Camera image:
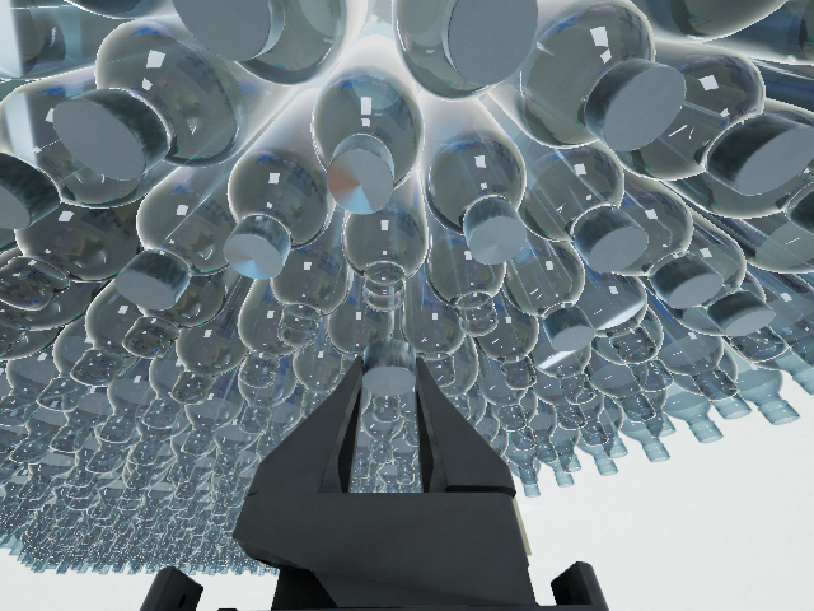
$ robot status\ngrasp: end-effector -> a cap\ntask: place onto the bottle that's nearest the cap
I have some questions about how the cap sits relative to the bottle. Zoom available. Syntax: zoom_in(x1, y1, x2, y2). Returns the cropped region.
zoom_in(310, 280, 450, 420)
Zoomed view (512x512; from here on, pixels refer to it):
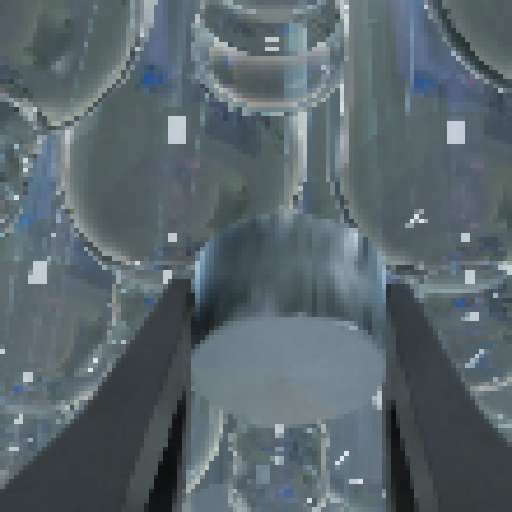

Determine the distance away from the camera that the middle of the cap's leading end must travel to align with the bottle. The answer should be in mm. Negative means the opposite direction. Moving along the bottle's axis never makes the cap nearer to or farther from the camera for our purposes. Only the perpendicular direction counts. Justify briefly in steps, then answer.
Leading end at (291, 273), bottle at (270, 65)
Gap along the axis ≈ 31.3 mm
Pushed straight on, it lands at (291, 119)
Its miss has a component of 54.5 px further from the camera
Scale that way ≈ 4.32 px/mm
Offset = 54.5 / 4.32 = 12.6 mm
=> -12.6

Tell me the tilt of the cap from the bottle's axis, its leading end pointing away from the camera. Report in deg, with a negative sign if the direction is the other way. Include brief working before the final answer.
Leading end at (291, 273)
10 mm back along its center line: (289, 331)
If it were straight, that would be at (290, 331)
The difference has a component of 0.2 px nearer to the camera
At about 3.93 px/mm, that's 0.2 / 3.93 = 0.1 mm
Its back end leans asin(0.1 / 10) = 1° that way, so its leading end points further from the camera
=> 1

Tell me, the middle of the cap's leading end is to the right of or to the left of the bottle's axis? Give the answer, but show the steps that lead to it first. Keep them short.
Leading end at (291, 273), bottle at (270, 65)
Gap along the axis ≈ 31.3 mm
Pushed straight on, it lands at (291, 119)
Its miss has a component of 22.4 px to the right
Scale that way ≈ 6.14 px/mm
Offset = 22.4 / 6.14 = 3.6 mm
=> Right
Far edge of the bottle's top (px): (270, 118)
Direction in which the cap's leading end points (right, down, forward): [-0.02, -0.71, 0.71]
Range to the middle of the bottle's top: 18.2 cm
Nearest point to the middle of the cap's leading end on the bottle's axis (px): (266, 220)
